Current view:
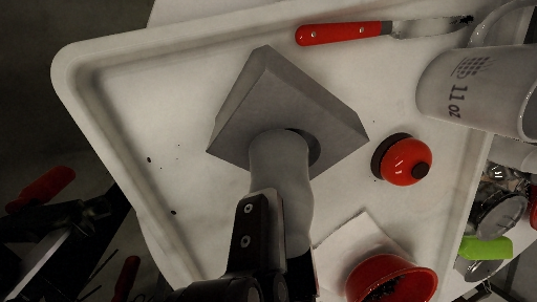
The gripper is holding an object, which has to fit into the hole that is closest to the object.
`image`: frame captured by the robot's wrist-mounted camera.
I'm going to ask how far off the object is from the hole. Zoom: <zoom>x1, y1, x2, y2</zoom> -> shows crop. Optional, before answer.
<zoom>200, 70, 370, 240</zoom>
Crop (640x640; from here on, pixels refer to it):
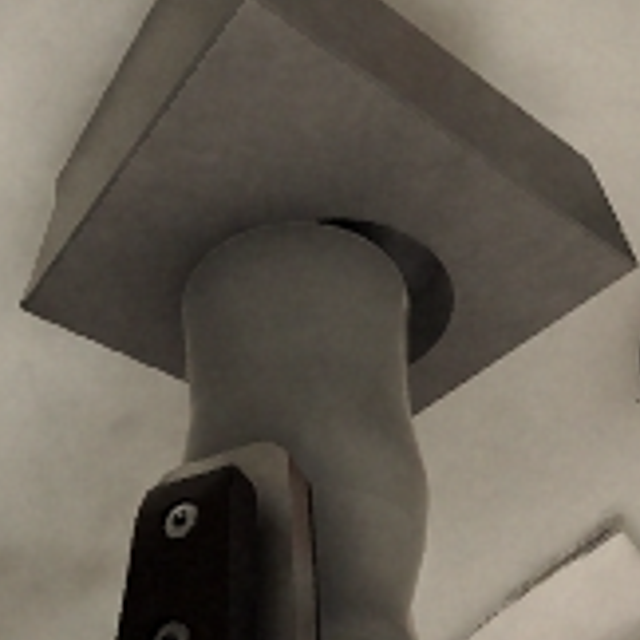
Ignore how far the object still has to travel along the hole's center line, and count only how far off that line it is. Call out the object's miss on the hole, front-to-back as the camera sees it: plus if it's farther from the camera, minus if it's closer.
-2.3 mm
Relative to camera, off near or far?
Near
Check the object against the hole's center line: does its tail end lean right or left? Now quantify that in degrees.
1 degree right
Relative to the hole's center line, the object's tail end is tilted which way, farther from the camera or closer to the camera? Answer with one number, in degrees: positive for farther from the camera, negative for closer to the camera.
-4
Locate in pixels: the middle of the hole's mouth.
(331, 312)
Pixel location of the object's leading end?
(294, 313)
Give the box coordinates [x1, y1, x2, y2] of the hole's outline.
[211, 219, 453, 386]
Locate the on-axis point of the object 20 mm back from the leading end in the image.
(297, 388)
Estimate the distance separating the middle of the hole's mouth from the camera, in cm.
15.4 cm
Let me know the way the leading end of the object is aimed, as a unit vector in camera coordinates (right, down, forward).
[0.01, -0.66, 0.75]
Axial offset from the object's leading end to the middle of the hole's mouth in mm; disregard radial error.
2.3 mm
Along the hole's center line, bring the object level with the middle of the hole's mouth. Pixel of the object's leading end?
(294, 305)
